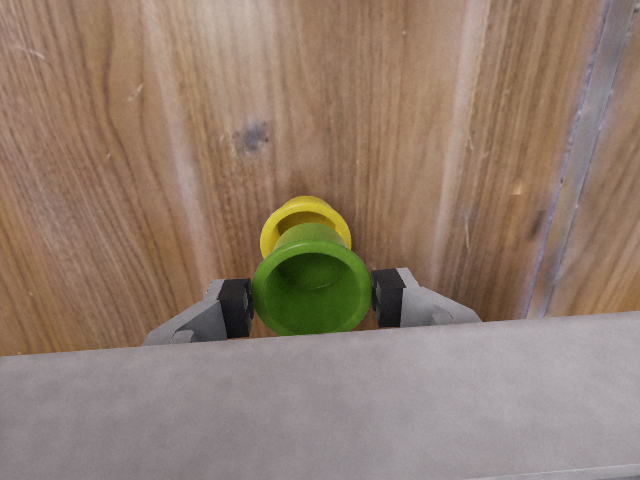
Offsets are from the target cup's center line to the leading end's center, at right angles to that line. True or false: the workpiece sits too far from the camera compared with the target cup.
False
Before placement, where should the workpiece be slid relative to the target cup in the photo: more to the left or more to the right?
It should be slid more to the left.
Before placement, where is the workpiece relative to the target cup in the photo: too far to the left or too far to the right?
It's too far to the right.
